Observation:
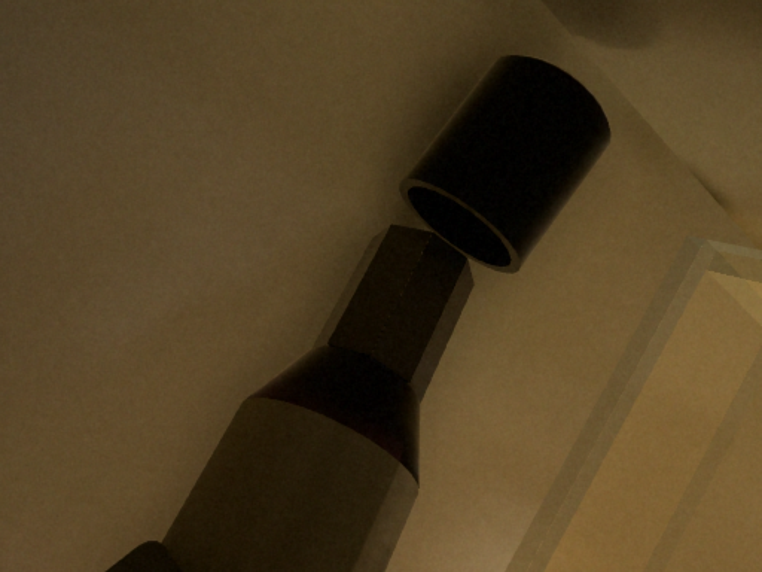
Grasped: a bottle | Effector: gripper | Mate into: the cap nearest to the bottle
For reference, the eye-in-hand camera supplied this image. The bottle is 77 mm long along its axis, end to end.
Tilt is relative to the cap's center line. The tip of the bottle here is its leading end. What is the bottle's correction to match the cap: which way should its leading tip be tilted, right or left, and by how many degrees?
Right, 9 degrees
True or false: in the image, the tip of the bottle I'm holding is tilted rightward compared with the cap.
False
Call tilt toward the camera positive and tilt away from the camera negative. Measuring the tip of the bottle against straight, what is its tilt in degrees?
-18°
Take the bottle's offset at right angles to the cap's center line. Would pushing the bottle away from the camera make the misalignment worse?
Yes
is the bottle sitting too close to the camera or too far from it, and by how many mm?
too far from the camera, 4.8 mm
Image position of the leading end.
(422, 261)
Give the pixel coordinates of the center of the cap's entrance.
(458, 227)
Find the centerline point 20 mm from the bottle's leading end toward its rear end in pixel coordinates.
(366, 374)
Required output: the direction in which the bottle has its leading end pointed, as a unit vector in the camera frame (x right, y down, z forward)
[0.41, -0.78, 0.47]
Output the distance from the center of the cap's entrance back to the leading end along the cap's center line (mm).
6.0
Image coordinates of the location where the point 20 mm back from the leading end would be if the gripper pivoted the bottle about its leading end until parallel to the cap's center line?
(341, 370)
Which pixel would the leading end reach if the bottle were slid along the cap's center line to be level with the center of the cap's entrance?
(446, 230)
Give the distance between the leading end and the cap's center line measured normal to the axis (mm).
4.9
